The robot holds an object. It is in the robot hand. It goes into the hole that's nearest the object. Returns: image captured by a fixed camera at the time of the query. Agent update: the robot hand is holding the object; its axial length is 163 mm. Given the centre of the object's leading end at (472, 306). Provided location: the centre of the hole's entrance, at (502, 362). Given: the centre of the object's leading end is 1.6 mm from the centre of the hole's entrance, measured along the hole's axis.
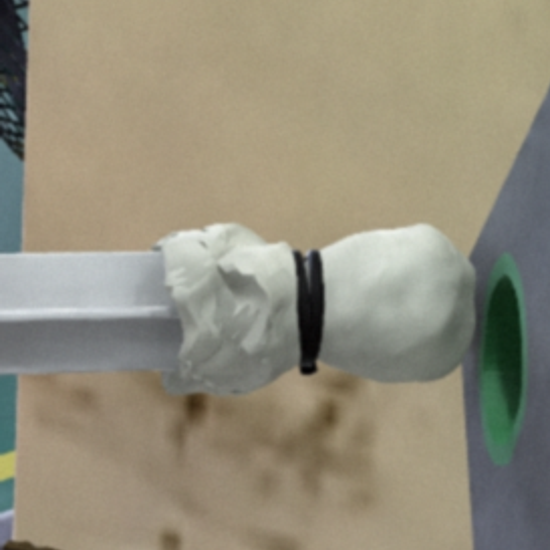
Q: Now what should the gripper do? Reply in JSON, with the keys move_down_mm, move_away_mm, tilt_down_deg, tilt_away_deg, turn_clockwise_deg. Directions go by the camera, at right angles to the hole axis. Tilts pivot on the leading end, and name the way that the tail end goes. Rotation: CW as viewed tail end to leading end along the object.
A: {"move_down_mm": 6.6, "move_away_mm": -9.8, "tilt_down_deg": -3, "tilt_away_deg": 0, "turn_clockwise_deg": 0}
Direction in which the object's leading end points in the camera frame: [0.96, -0.03, 0.28]
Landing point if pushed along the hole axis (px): (485, 306)
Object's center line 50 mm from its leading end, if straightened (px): (43, 292)
